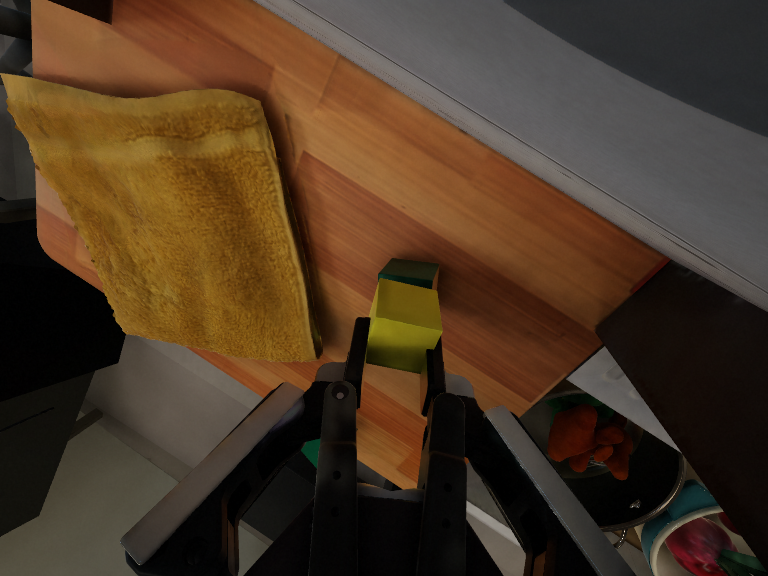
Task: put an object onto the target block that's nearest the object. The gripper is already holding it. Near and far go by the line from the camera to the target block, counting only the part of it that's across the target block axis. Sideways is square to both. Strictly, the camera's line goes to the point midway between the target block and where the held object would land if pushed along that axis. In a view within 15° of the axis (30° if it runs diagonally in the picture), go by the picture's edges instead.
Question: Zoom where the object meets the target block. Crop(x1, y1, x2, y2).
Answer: crop(320, 250, 470, 400)
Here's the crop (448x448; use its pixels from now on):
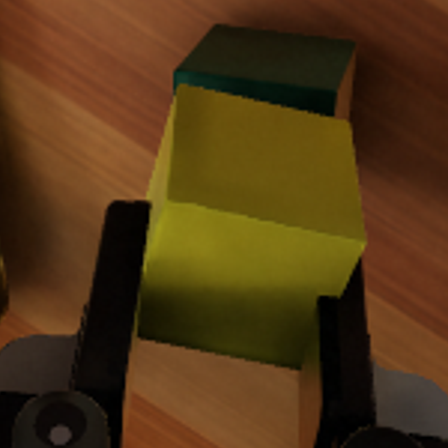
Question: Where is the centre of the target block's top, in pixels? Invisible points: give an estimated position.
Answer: (248, 156)
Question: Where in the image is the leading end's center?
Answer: (241, 168)
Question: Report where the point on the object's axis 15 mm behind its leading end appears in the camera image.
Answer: (241, 227)
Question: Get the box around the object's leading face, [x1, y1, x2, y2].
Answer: [141, 80, 351, 245]
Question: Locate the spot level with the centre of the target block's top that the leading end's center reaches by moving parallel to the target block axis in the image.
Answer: (251, 149)
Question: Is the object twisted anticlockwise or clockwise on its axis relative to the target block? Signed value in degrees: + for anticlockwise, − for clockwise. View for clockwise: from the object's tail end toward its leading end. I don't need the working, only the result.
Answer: -13
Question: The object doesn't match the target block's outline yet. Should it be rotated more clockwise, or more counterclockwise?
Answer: It should be rotated more counterclockwise.
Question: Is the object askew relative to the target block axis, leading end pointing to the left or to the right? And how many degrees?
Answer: 17° left
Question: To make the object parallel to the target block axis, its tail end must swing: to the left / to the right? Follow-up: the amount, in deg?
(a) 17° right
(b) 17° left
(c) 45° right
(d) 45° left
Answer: b
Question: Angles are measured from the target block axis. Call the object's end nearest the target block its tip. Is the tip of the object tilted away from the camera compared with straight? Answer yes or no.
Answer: no
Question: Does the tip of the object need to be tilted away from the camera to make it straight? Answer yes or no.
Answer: yes
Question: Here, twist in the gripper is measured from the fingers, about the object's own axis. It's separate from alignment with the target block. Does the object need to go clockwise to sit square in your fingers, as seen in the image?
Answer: No
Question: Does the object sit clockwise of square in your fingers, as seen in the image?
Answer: Yes
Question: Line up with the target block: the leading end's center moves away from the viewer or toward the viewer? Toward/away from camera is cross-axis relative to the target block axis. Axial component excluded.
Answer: away
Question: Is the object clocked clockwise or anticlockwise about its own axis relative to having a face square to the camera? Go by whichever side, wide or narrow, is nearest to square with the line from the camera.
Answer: clockwise
